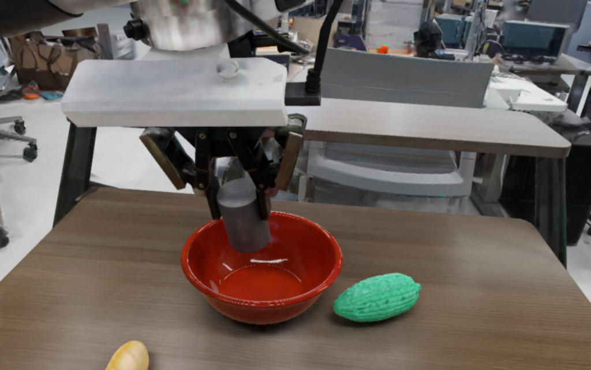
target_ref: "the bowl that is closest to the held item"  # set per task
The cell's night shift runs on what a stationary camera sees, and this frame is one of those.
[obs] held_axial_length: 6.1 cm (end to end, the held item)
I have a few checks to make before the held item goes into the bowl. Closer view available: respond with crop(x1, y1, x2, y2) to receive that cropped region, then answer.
crop(110, 80, 400, 370)
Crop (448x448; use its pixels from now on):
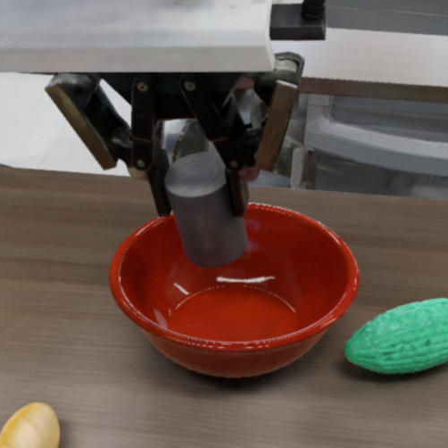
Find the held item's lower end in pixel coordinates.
(216, 244)
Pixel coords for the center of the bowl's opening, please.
(235, 263)
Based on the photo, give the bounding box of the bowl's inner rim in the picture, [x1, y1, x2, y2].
[118, 204, 350, 340]
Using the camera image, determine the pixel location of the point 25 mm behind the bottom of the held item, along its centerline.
(209, 216)
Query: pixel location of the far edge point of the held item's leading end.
(215, 222)
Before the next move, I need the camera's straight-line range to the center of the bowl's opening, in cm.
47.0 cm
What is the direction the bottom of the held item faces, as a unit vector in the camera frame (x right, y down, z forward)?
[0.12, 0.78, 0.61]
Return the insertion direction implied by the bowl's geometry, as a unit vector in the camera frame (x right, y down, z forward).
[-0.05, 0.89, 0.46]
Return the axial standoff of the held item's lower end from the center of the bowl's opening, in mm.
7 mm
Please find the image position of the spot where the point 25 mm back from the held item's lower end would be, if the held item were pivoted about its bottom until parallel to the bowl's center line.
(216, 211)
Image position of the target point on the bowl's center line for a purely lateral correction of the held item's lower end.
(236, 253)
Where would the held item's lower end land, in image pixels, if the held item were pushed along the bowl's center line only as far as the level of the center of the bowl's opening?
(216, 253)
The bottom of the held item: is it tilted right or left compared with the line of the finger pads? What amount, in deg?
Right, 1.4°
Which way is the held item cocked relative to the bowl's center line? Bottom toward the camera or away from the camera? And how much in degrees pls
Away, 10.1°
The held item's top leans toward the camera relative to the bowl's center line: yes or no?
Yes
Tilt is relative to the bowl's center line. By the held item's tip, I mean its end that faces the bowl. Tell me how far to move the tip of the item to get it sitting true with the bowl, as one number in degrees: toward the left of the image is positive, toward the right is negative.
10.2°
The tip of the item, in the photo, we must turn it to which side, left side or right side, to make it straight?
left
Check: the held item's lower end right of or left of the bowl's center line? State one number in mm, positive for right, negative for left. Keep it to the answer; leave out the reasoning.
-13
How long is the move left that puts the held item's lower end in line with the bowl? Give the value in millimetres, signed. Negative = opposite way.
-13
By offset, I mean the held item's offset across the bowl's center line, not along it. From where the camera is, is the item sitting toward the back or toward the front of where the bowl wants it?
back
